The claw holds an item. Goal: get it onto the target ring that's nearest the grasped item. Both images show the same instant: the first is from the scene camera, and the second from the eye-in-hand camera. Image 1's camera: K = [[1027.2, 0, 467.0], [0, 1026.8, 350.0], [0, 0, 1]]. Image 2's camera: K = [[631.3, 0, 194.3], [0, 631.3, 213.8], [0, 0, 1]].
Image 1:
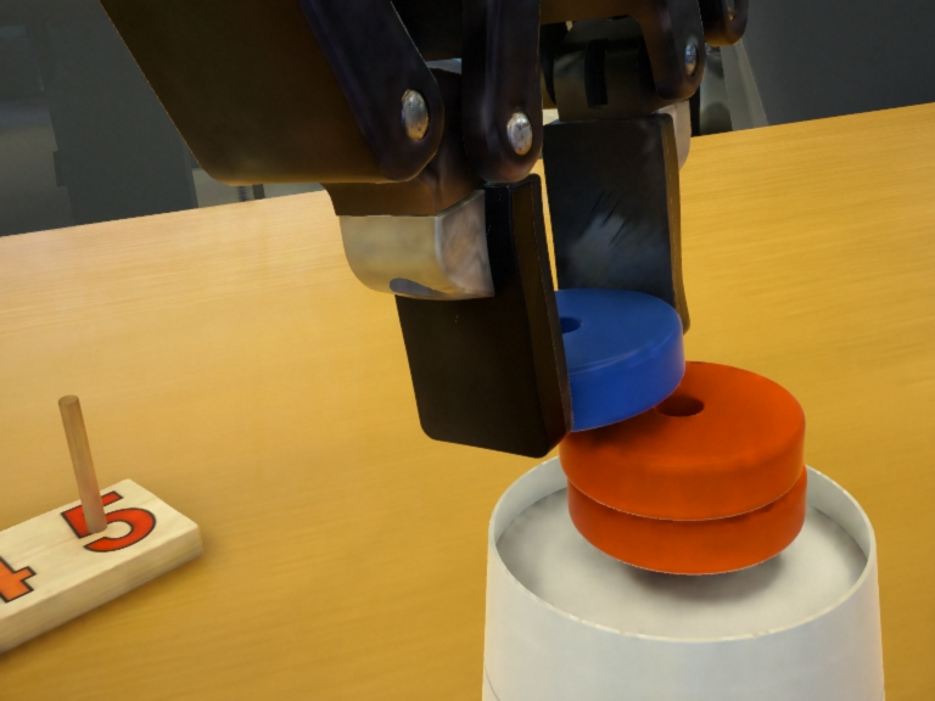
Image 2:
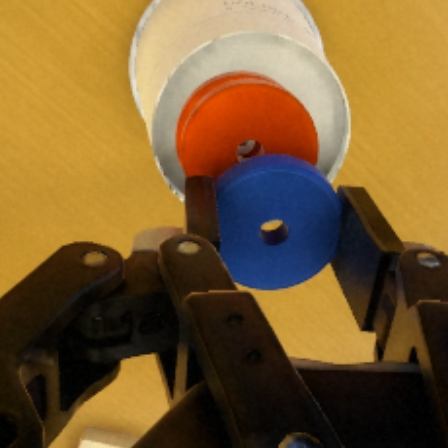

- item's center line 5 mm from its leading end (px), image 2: (271, 224)
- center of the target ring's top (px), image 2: (250, 154)
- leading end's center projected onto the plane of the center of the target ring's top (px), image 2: (267, 211)
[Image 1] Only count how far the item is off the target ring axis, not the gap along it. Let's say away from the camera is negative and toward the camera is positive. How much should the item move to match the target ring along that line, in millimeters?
+2 mm
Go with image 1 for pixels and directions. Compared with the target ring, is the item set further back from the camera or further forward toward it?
Further back
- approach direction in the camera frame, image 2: [-0.02, -0.38, 0.93]
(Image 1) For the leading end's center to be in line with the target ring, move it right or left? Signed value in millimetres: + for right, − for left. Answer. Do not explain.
17
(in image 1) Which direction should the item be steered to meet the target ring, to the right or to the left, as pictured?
It should be steered to the right.
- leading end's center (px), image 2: (268, 215)
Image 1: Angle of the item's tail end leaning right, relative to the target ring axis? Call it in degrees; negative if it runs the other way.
-5
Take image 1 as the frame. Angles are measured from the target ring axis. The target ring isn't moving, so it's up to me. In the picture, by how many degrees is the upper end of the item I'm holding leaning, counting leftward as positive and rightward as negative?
5°
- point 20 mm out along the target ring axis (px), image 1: (678, 282)
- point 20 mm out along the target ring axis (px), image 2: (258, 178)
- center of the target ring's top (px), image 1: (678, 404)
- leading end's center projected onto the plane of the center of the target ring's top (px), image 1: (565, 401)
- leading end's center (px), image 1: (564, 384)
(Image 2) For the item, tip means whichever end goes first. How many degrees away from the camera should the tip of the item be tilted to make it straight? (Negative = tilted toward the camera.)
5°
